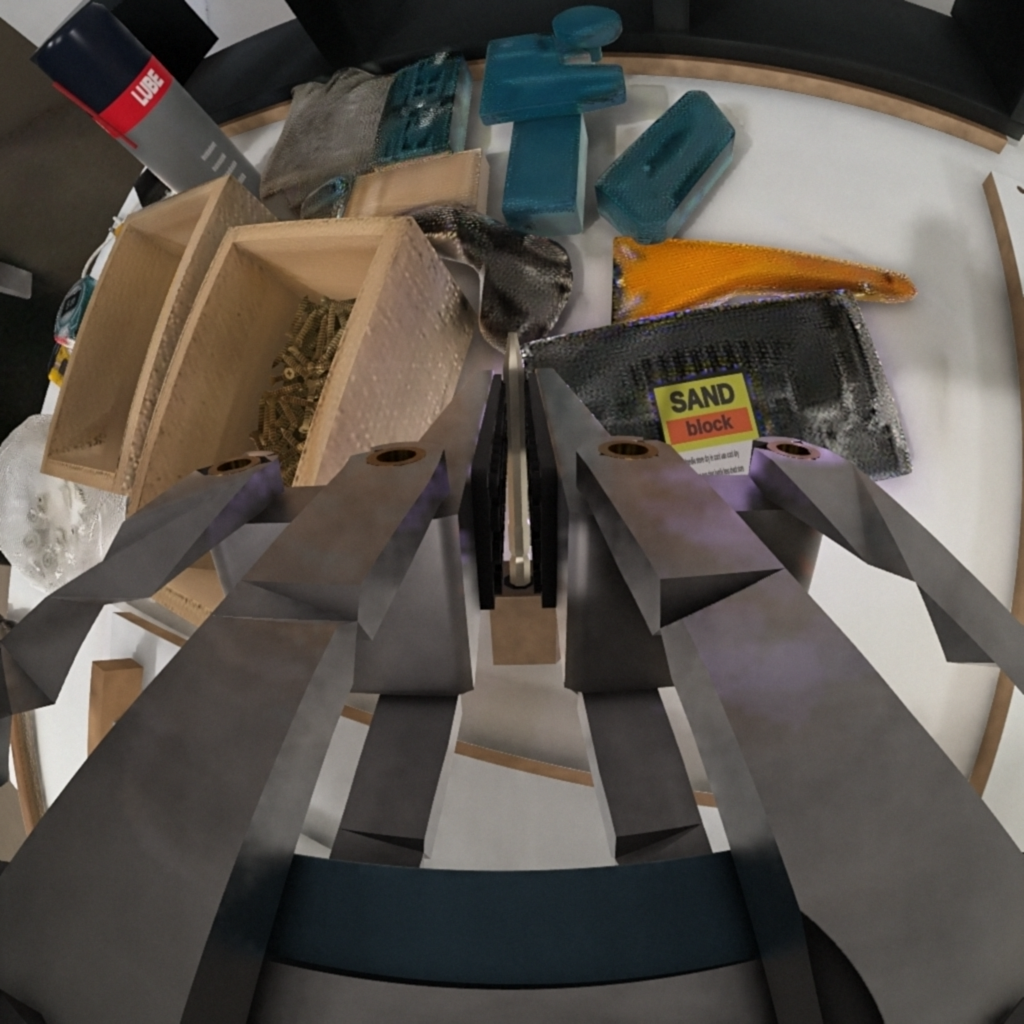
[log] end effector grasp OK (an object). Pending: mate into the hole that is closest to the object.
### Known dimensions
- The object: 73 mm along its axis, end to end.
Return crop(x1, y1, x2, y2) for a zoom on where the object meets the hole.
crop(440, 480, 590, 630)
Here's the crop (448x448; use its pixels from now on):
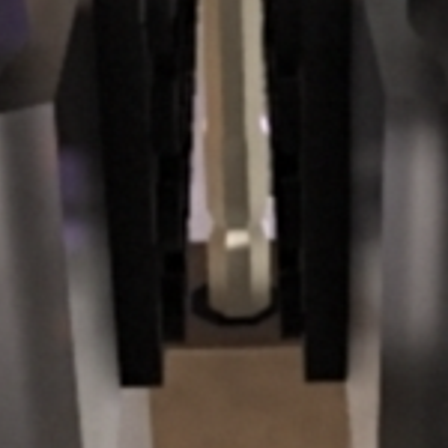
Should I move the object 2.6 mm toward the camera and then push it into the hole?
Not yet. That move goes the wrong way. Swing the object's tail end 5° away from the camera, pivoting on its leading end. Move the object 2.6 mm away from the camera. Then push it straight in.
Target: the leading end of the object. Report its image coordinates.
(239, 297)
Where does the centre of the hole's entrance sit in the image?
(235, 300)
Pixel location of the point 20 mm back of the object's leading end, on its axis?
(234, 129)
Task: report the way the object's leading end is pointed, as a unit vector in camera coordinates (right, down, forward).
[0.03, 0.86, 0.52]
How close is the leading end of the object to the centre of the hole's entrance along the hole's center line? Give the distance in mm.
2.1 mm
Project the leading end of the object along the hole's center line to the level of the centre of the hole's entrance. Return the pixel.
(240, 315)
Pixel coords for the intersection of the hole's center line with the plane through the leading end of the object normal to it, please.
(235, 283)
